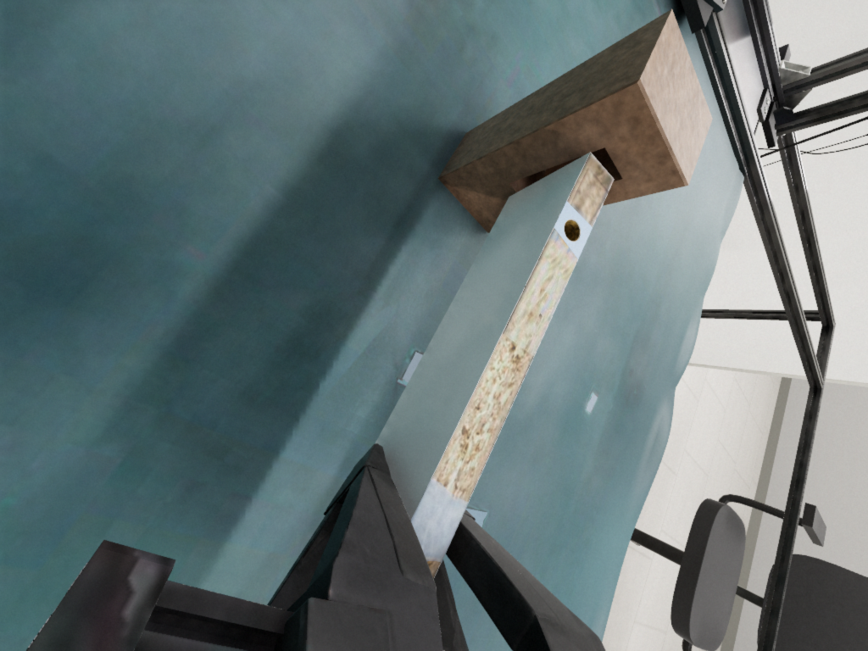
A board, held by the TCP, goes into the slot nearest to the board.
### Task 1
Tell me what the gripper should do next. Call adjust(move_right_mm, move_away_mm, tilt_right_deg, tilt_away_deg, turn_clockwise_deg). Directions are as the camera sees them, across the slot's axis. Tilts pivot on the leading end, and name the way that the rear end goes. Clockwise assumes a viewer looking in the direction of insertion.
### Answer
adjust(0.4, 1.9, 0, -1, 9)
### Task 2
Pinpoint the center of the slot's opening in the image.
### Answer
(560, 181)
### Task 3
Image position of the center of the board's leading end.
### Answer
(555, 188)
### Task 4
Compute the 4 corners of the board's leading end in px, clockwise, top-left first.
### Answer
(509, 196), (590, 151), (614, 179), (529, 216)
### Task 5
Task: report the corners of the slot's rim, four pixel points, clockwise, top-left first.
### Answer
(509, 183), (604, 147), (622, 178), (527, 206)
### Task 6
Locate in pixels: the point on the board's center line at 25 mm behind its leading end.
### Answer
(534, 230)
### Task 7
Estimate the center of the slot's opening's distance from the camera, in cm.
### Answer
20.1 cm
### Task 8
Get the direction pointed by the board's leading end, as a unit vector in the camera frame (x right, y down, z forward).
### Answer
[0.46, -0.85, 0.26]
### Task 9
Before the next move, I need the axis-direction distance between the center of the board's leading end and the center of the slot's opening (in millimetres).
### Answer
7
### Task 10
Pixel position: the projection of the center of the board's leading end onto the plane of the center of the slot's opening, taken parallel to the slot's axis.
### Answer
(560, 178)
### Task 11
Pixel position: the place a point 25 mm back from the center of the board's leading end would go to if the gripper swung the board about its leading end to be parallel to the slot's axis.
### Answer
(535, 229)
